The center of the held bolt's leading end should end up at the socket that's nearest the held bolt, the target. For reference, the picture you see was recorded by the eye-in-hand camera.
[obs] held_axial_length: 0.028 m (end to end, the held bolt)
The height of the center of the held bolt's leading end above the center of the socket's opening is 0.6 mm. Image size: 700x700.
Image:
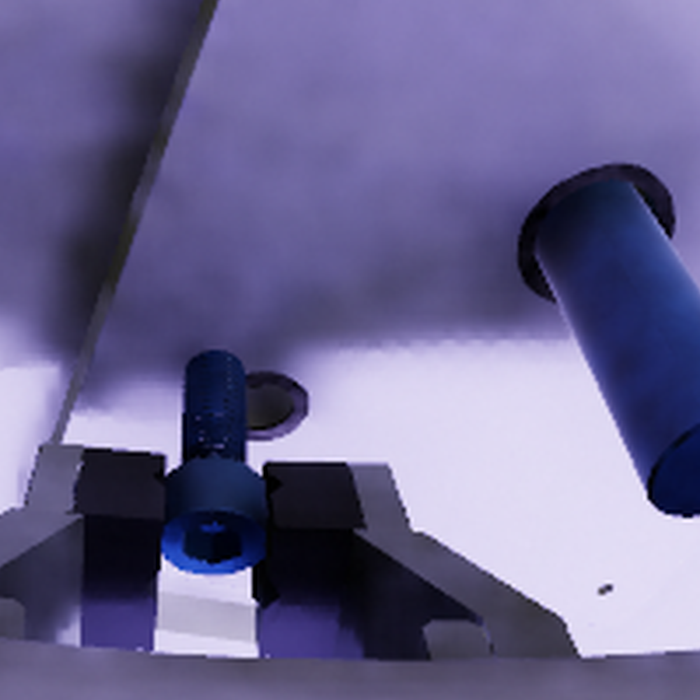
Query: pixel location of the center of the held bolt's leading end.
(215, 372)
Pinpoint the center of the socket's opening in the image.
(261, 407)
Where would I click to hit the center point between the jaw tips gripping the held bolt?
(210, 500)
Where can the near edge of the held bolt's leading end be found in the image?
(212, 349)
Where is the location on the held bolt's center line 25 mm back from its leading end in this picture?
(213, 524)
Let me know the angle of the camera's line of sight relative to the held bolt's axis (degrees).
43.3°
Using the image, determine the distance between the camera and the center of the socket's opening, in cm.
14.5 cm
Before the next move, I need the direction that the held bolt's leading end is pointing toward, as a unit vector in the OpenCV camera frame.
[0.02, -0.55, 0.84]
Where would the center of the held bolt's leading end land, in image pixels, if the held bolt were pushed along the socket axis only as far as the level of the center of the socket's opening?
(214, 369)
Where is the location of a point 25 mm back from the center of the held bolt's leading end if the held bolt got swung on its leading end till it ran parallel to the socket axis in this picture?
(227, 521)
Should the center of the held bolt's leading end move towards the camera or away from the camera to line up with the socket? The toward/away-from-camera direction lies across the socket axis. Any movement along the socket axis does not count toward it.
Away
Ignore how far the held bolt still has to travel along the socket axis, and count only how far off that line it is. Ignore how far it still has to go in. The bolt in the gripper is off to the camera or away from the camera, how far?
To the camera, 8 mm.
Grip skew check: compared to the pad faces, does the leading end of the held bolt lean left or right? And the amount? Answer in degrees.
0.0°
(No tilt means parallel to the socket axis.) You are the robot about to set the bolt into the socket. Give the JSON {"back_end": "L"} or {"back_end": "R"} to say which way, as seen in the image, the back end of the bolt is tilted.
{"back_end": "L"}
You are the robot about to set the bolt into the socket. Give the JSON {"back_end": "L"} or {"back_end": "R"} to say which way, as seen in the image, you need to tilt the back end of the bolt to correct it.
{"back_end": "R"}
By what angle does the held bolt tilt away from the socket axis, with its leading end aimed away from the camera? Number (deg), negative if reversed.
-0.6
